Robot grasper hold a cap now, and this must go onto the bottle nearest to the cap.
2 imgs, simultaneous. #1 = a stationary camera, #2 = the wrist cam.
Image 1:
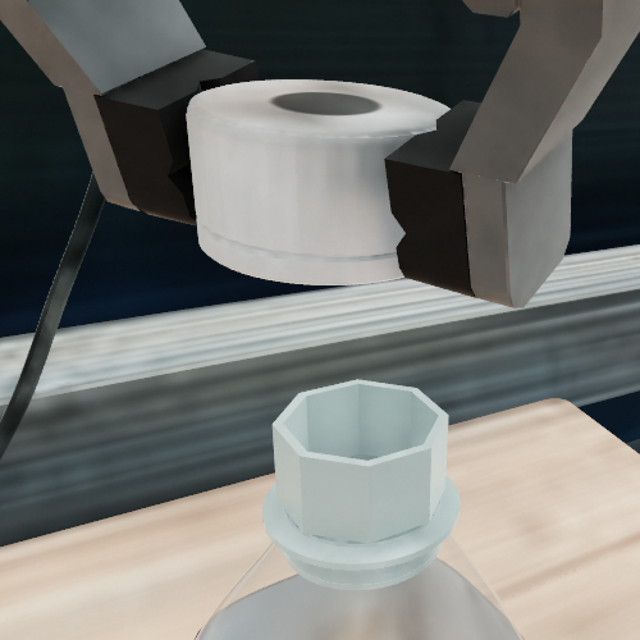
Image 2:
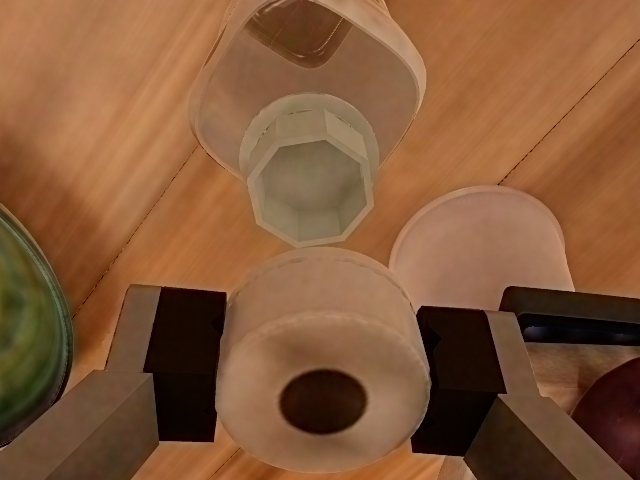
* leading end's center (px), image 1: (331, 239)
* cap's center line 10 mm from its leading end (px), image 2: (321, 367)
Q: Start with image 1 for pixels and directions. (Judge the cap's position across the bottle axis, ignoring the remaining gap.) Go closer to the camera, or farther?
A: Farther.
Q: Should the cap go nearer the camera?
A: No
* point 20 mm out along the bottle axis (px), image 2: (314, 243)
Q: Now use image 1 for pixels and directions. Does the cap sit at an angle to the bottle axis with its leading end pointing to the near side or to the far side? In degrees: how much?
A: 0.2° to the far side
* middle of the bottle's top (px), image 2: (311, 192)
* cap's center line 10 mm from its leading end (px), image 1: (328, 163)
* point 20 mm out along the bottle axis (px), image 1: (361, 299)
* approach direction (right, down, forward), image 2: [-0.03, -0.51, 0.86]
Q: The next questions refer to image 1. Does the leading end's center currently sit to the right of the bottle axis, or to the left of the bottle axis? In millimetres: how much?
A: 3.9 mm left
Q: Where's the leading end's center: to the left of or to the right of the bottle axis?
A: left
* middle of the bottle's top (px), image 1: (363, 419)
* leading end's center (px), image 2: (319, 326)
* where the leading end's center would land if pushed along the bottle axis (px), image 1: (336, 448)
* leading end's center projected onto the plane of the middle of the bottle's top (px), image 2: (313, 231)
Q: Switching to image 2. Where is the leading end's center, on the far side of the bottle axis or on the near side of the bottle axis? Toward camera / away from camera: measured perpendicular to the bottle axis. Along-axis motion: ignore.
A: far side
